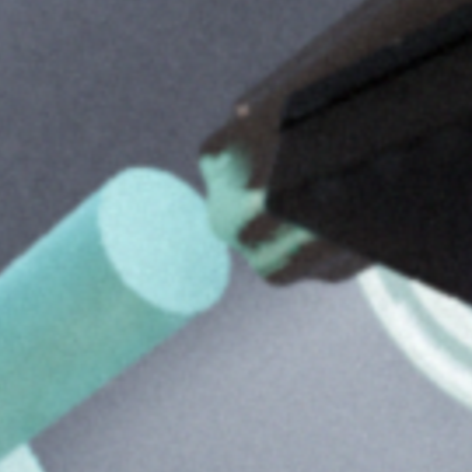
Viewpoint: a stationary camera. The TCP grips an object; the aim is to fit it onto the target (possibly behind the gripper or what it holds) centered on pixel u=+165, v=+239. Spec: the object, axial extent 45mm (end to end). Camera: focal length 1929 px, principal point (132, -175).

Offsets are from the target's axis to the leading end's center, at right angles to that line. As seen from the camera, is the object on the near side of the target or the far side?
far
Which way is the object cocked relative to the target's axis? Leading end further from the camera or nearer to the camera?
further
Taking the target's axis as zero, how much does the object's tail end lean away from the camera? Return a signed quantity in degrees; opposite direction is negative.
-21
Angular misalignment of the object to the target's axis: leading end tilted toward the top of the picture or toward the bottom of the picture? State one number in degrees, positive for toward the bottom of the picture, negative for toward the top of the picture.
-2
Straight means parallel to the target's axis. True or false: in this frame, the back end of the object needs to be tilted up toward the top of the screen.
True
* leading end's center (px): (294, 186)
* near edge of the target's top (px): (118, 274)
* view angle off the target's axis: 45°
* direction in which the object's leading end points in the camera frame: [-0.33, 0.41, 0.85]
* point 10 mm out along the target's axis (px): (243, 176)
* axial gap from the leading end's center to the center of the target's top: 8.2 mm
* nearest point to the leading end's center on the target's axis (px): (229, 188)
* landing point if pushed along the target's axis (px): (229, 235)
